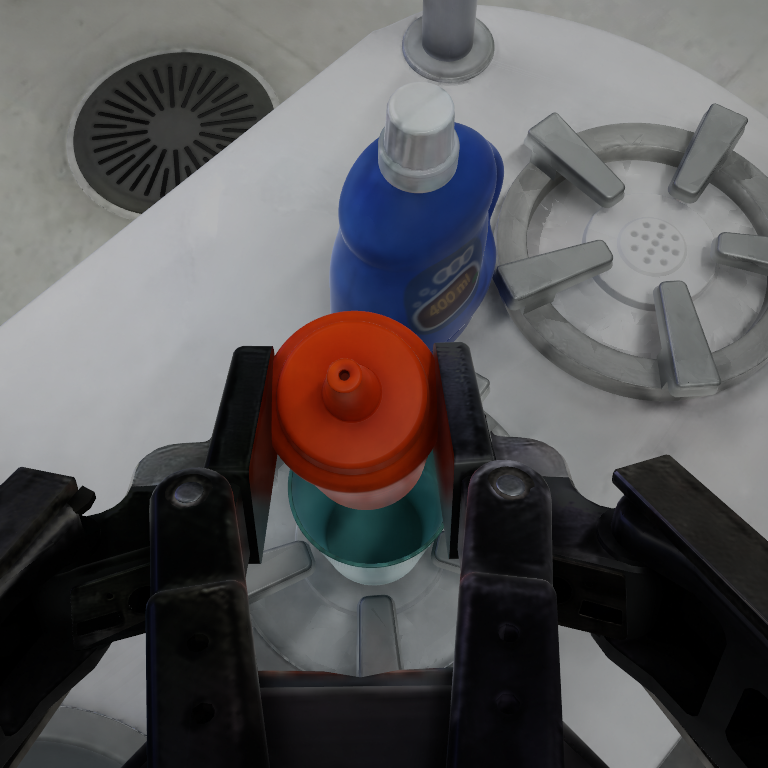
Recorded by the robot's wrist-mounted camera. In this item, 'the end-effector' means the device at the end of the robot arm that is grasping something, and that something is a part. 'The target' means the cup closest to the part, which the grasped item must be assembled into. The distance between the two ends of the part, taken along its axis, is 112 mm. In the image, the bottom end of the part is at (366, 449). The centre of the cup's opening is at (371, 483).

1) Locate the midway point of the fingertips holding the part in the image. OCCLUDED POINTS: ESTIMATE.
(352, 382)
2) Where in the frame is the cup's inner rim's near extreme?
(377, 563)
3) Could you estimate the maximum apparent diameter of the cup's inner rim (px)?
160
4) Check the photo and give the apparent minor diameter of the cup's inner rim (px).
153
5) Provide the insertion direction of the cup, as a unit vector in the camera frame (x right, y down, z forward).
[0.01, 0.39, 0.92]
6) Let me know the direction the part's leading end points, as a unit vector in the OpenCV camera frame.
[0.01, 0.19, 0.98]
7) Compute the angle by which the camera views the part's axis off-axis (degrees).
6.5
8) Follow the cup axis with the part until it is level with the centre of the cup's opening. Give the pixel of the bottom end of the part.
(366, 453)
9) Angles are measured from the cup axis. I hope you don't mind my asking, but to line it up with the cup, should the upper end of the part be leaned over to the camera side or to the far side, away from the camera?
Far side
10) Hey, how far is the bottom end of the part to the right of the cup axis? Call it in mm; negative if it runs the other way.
-0.9
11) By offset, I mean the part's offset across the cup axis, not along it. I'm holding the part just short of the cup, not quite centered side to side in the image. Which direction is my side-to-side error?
Leftward.
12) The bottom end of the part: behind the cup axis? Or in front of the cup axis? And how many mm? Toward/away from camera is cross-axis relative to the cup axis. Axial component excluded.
9.2 mm behind
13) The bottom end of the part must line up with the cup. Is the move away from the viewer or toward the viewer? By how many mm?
9.2 mm toward
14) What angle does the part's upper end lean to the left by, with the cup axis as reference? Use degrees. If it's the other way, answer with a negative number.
1.0
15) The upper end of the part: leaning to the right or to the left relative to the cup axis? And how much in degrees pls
1.0 degrees left
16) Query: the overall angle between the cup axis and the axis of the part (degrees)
11.9
